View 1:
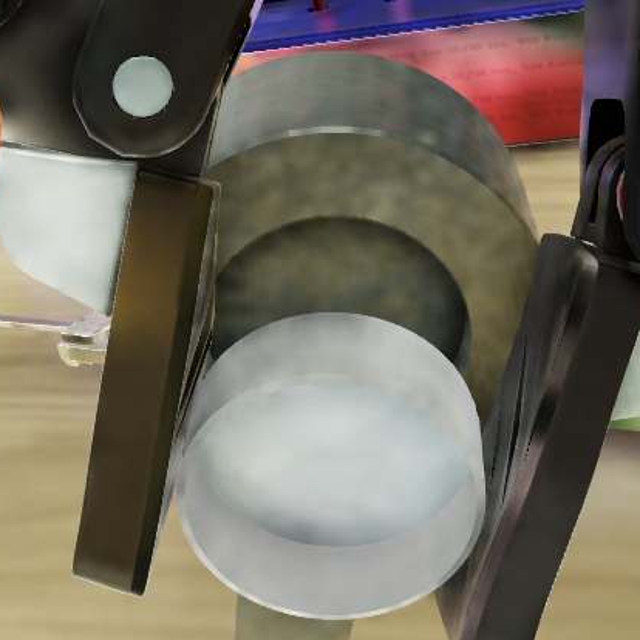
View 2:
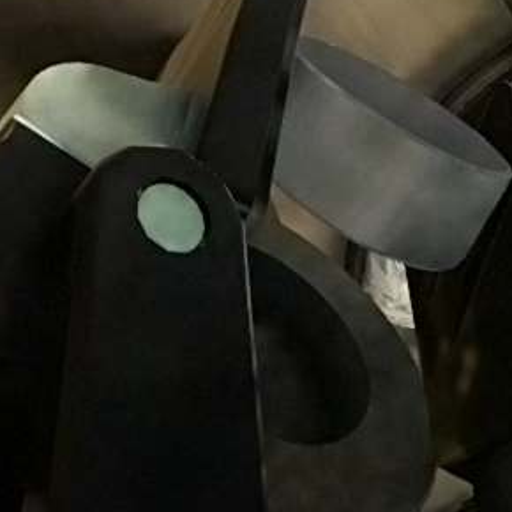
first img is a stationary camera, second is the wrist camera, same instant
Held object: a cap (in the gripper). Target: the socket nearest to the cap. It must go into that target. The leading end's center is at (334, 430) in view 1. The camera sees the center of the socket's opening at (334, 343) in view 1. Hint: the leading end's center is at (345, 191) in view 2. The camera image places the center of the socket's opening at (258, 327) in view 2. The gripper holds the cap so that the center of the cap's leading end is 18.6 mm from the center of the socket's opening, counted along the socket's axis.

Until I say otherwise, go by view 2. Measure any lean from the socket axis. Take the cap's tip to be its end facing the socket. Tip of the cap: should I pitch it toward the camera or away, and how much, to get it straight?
Away, 7°

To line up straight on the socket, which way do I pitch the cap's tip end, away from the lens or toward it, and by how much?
Away from the lens, 7°

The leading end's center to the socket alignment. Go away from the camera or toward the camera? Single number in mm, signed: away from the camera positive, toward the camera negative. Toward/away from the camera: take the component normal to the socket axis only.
-0.3
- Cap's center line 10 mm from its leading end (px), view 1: (331, 494)
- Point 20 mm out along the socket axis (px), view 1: (336, 434)
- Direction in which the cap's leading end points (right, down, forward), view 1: [0.02, -0.55, 0.83]
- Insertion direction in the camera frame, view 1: [-0.02, -0.45, 0.89]
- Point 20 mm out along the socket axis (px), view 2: (352, 182)
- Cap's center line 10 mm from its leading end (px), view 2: (392, 112)
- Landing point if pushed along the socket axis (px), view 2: (259, 325)
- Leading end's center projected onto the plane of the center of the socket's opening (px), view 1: (333, 345)
